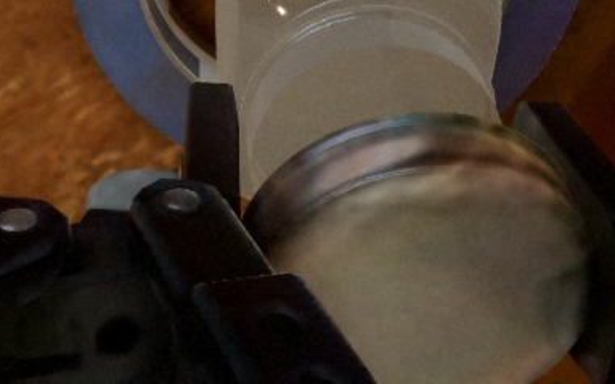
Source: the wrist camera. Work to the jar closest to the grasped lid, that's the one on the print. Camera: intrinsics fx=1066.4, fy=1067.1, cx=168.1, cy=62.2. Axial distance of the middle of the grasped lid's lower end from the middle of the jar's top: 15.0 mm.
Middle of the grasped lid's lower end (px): (404, 249)
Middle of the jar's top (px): (377, 162)
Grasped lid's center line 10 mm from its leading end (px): (419, 304)
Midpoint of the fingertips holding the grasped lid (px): (368, 143)
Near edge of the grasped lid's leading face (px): (364, 116)
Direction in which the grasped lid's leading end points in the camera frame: [0.00, -0.54, 0.84]
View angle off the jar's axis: 31 deg
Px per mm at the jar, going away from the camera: 6.1
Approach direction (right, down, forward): [0.03, -0.41, 0.91]
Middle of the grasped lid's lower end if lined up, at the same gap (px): (394, 219)
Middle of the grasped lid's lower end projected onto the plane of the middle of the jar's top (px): (386, 190)

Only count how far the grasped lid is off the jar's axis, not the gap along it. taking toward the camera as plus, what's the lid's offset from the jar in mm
-4.9 mm

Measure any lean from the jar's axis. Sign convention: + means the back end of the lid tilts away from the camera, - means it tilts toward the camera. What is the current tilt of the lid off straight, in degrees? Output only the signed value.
+9
